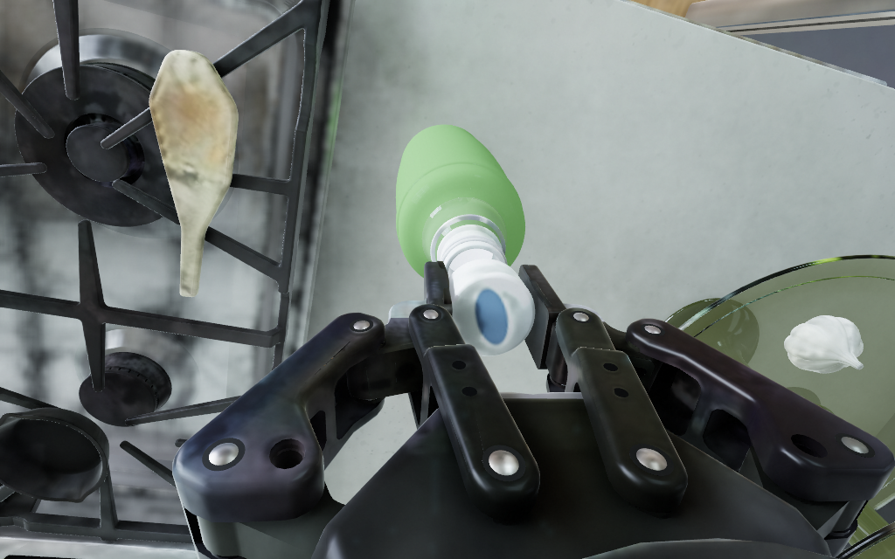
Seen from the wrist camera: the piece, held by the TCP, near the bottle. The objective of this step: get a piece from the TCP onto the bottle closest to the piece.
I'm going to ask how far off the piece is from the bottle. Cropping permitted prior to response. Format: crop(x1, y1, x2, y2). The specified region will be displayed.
crop(410, 250, 580, 420)
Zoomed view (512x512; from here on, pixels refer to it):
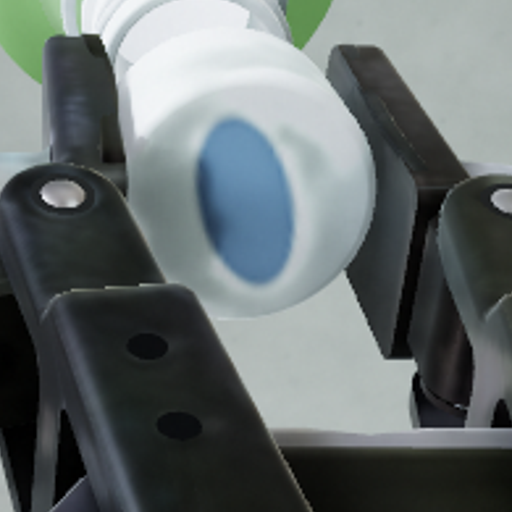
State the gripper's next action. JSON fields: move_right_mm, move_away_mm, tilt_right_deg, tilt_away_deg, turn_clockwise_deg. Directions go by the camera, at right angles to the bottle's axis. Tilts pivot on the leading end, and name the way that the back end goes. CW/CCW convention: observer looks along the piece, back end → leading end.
{"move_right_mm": 0.0, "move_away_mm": 0.2, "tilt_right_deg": -3, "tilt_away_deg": 7, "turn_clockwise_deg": 0}
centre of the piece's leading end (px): (219, 146)
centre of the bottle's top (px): (196, 74)
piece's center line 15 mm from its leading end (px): (242, 195)
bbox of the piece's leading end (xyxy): [95, 27, 342, 260]
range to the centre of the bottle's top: 18.5 cm
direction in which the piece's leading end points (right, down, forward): [-0.10, -0.32, 0.94]
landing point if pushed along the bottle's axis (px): (196, 73)
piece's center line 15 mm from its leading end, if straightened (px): (240, 210)
